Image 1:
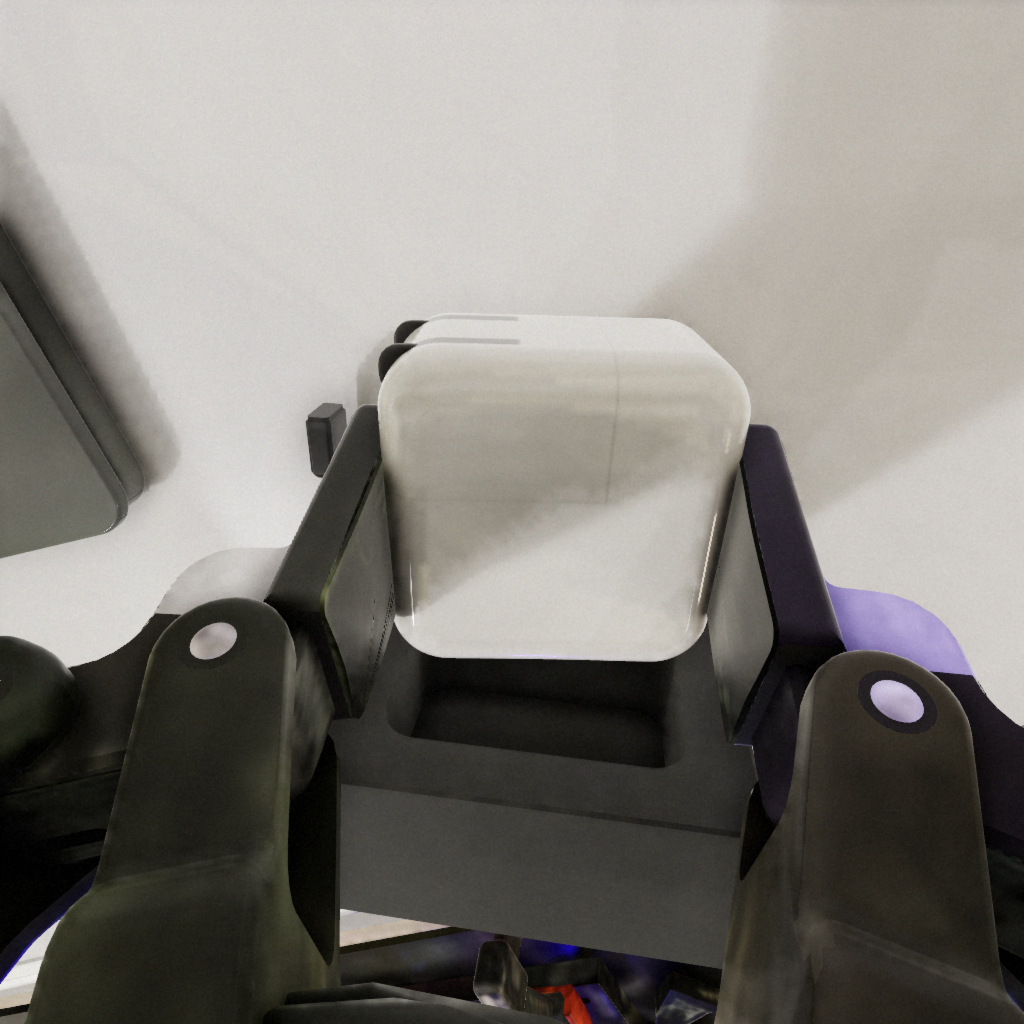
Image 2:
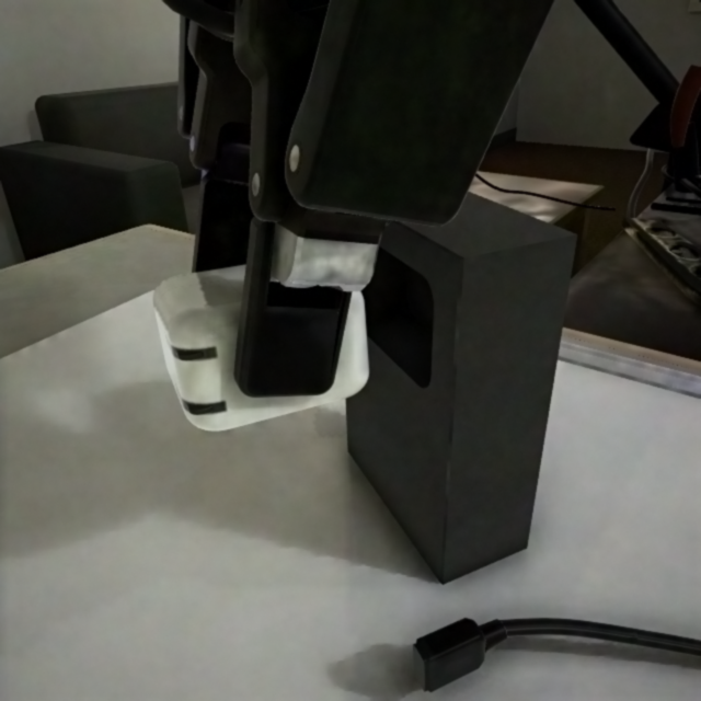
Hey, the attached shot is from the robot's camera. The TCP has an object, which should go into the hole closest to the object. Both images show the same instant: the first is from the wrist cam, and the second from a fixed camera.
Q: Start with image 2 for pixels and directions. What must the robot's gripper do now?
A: Twist the object 8.2° clockwise, as seen from its back end. Then push it straight in.
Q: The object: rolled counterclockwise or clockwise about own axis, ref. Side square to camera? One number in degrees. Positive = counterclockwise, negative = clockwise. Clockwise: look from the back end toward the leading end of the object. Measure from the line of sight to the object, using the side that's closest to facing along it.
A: -19.6
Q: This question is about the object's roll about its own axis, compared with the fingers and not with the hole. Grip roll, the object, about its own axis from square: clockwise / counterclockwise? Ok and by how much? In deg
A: 6.0° counterclockwise
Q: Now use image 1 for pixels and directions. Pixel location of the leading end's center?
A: [544, 614]
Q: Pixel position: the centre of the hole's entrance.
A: [539, 680]
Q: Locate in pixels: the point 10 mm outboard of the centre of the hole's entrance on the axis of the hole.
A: [542, 634]
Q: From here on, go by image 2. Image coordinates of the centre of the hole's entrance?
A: [387, 305]
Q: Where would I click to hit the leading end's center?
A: [340, 316]
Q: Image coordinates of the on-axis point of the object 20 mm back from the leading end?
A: [268, 332]
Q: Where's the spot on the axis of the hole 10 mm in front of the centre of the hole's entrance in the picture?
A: [353, 313]
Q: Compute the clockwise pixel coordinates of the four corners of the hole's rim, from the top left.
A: [349, 226], [434, 283], [430, 397], [353, 322]
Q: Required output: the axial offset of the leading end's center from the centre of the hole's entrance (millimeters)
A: 14
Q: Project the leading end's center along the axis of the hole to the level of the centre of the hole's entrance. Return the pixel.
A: [386, 306]
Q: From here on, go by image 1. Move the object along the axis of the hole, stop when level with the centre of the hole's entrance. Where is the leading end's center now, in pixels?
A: [539, 680]
